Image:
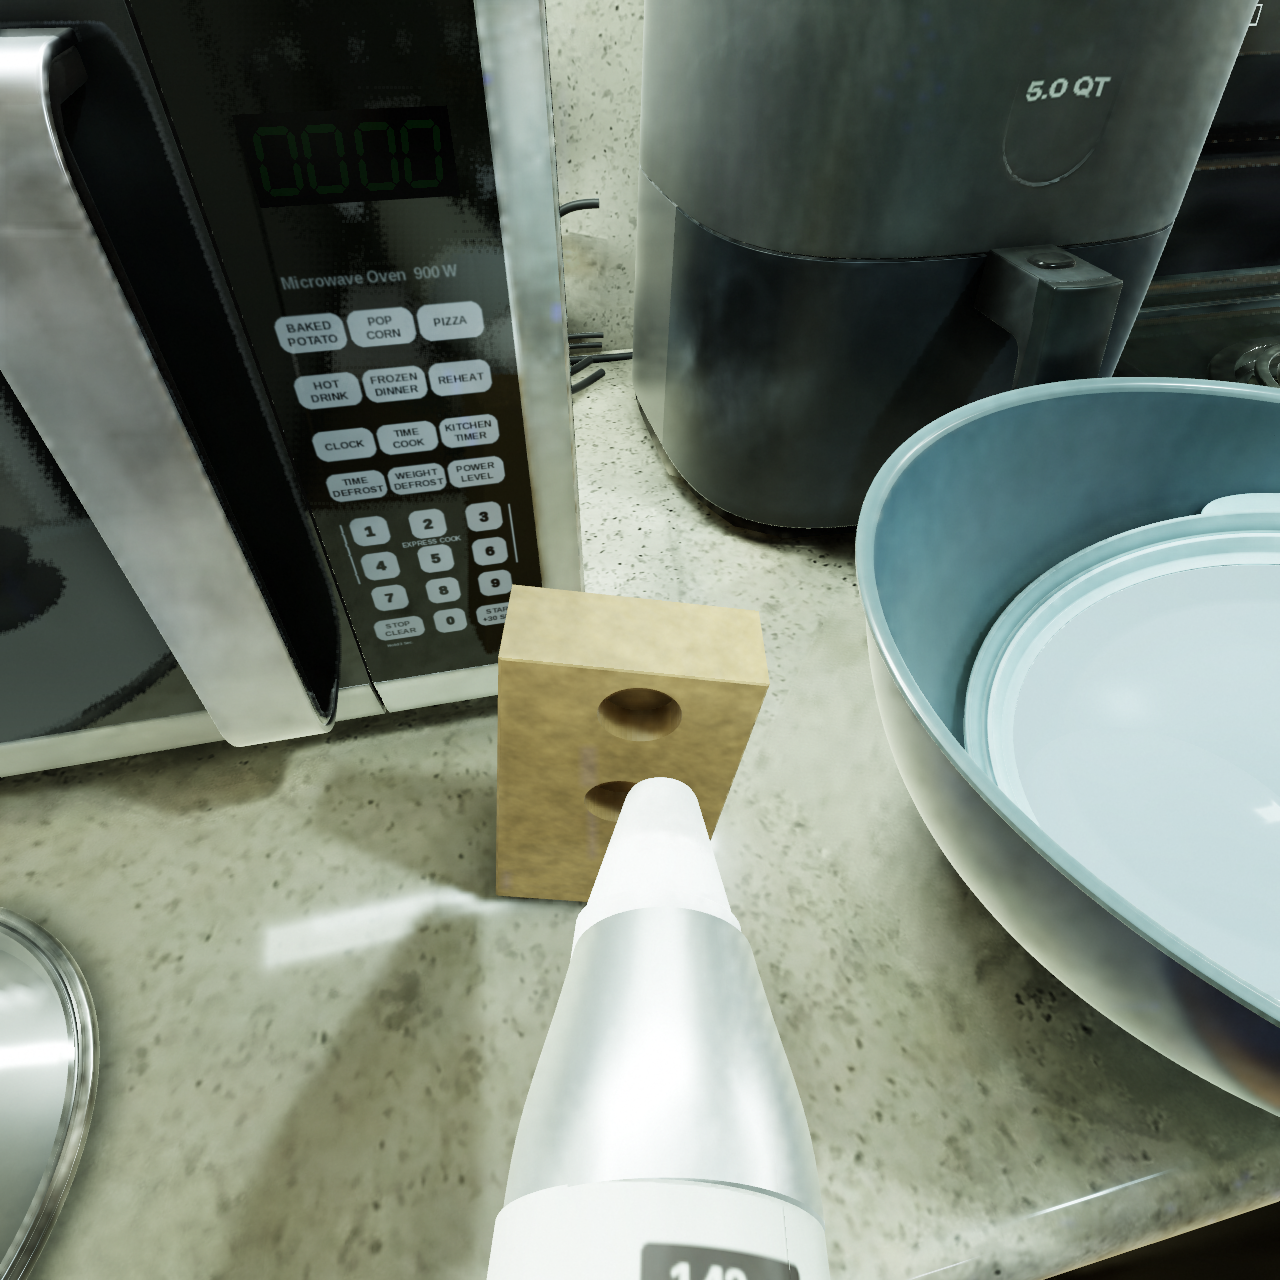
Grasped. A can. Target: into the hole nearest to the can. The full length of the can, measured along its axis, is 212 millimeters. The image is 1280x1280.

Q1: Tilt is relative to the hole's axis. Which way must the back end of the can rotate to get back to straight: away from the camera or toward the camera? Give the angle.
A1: Away from the camera, 6.1°

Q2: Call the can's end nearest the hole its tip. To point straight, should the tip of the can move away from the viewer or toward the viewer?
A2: toward

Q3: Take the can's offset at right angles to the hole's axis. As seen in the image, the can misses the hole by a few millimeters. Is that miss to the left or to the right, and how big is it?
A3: To the right, 5.8 mm

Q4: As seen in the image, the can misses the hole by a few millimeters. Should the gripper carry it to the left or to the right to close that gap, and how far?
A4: To the left, 5.8 mm

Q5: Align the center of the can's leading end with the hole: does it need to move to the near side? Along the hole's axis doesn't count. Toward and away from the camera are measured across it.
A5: Yes

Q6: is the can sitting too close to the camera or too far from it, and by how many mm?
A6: too far from the camera, 3.6 mm

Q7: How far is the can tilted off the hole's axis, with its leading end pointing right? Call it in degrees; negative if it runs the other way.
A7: 1.6

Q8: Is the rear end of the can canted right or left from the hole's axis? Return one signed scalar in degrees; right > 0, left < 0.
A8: -1.6
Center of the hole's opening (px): (639, 715)
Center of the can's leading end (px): (661, 794)
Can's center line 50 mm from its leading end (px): (658, 982)
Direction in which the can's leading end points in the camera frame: [0.04, -0.62, 0.78]
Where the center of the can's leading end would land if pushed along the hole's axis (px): (660, 723)
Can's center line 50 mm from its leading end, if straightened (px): (665, 994)
